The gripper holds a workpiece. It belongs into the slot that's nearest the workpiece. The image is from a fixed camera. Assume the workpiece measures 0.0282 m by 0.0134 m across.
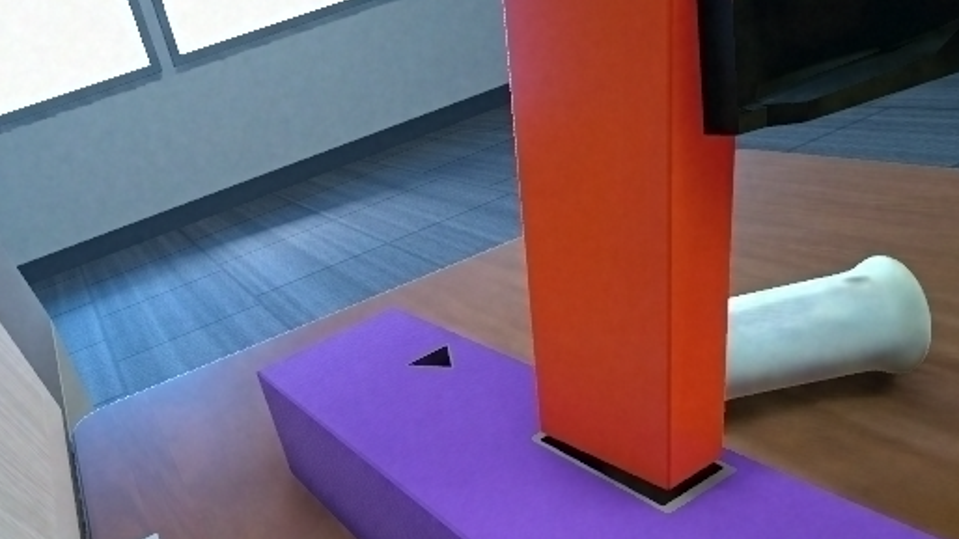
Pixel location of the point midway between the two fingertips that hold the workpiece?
[607, 44]
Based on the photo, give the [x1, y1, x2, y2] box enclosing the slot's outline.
[539, 408, 725, 506]
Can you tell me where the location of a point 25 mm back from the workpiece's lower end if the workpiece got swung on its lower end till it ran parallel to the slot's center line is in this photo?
[613, 319]
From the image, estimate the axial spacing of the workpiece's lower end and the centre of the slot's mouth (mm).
1.8
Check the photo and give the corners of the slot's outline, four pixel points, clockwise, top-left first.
[539, 439], [594, 408], [725, 467], [662, 506]
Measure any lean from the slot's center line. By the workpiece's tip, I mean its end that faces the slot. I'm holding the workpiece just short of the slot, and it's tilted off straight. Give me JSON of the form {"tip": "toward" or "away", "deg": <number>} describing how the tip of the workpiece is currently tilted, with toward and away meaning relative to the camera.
{"tip": "toward", "deg": 3}
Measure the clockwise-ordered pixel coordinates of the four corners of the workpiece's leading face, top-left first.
[538, 432], [589, 405], [723, 457], [668, 492]
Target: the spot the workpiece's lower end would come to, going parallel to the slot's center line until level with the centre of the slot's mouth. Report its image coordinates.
[625, 452]
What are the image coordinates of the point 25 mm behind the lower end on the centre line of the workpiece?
[621, 315]
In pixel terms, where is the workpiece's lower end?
[624, 444]
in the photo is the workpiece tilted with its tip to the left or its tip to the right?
left
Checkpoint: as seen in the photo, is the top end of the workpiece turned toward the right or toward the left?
right
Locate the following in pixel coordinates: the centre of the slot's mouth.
[625, 452]
